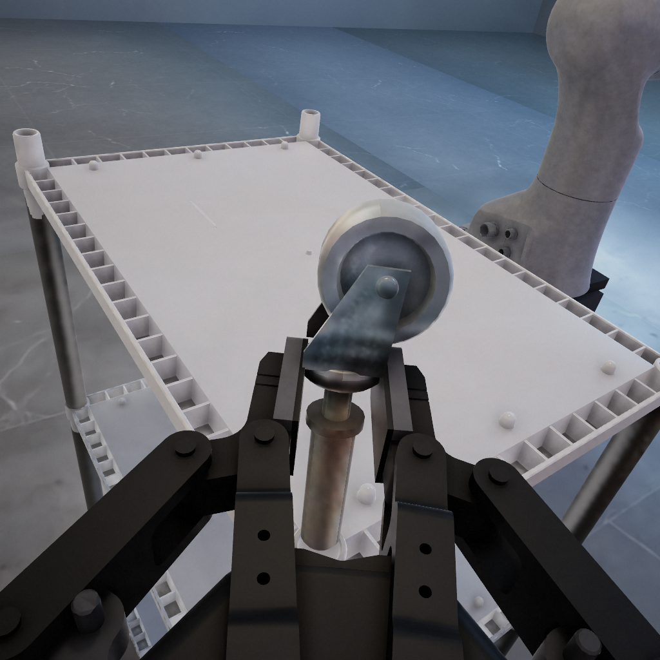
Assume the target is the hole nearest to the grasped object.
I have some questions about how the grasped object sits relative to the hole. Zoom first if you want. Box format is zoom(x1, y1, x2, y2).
zoom(220, 410, 390, 580)
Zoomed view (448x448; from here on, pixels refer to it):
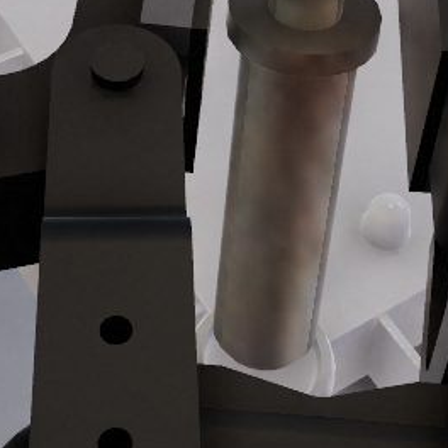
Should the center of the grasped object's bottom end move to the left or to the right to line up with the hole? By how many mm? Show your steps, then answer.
Bottom at (262, 343), hole at (262, 356)
Gap along the axis ≈ 2.2 mm
Pushed straight in, it lands at (260, 353)
Its miss has a component of 1.8 px to the left
Scale that way ≈ 7.5 px/mm
Offset = 1.8 / 7.5 = 0.2 mm
Answer: right, 0.2 mm
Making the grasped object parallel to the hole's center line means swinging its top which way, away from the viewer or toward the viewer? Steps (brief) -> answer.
If it were straight, the grasped object would be seen about 34° from end-on
It's seen about 47° from end-on
Its top leans 47 - 34 = 13° away from the viewer, so its bottom points toward the viewer
Answer: toward
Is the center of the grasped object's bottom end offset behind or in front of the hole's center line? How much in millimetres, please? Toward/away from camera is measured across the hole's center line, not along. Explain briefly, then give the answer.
Bottom at (262, 343), hole at (262, 356)
Gap along the axis ≈ 2.2 mm
Pushed straight in, it lands at (260, 353)
Its miss has a component of 2.5 px away from the viewer
Scale that way ≈ 6.68 px/mm
Offset = 2.5 / 6.68 = 0.4 mm
Answer: behind, 0.4 mm
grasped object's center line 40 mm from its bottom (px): (306, 92)
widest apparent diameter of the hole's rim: 114 px
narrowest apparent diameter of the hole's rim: 101 px
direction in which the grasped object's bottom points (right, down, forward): [-0.14, 0.91, 0.38]
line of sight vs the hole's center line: 33°
